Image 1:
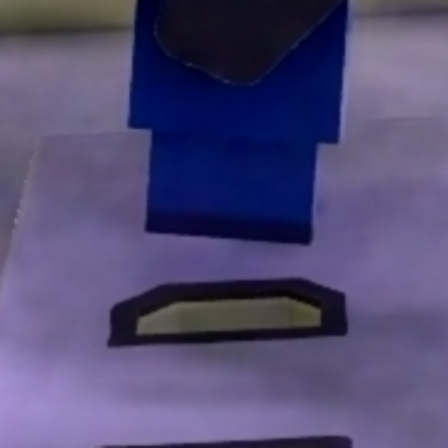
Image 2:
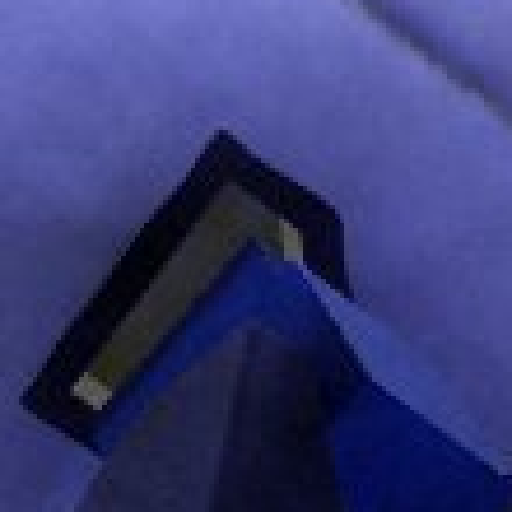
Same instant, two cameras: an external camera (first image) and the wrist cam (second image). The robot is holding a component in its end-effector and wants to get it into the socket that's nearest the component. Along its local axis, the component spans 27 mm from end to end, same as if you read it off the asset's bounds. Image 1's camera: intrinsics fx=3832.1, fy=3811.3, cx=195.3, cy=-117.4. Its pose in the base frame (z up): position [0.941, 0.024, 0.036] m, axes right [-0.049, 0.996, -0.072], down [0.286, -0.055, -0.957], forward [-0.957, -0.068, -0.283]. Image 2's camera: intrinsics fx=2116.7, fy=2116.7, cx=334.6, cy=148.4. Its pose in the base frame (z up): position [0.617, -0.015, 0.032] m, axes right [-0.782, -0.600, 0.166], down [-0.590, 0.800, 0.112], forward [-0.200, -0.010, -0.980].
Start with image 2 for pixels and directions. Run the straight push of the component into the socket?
No. Tilt the component's back end 7° left and 14° up in the image, pivoting on its leading end. Then push it straight in.
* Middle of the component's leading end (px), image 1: (230, 233)
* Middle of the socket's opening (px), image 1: (229, 310)
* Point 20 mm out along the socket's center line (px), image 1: (215, 124)
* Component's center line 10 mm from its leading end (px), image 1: (237, 134)
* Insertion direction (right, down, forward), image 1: [0.07, 0.96, 0.28]
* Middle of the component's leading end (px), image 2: (213, 360)
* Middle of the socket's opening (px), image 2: (206, 326)
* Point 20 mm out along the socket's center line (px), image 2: (241, 391)
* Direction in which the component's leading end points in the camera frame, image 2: [-0.28, -0.35, 0.89]
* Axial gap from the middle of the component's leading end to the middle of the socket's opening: 8.3 mm
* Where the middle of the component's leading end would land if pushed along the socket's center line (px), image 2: (200, 335)
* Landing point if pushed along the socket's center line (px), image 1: (236, 310)
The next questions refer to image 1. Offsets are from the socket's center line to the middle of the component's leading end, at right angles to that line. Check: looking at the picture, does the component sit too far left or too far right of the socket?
Too far right
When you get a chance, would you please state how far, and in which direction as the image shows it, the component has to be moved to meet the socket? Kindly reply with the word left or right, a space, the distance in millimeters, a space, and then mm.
left 0.7 mm
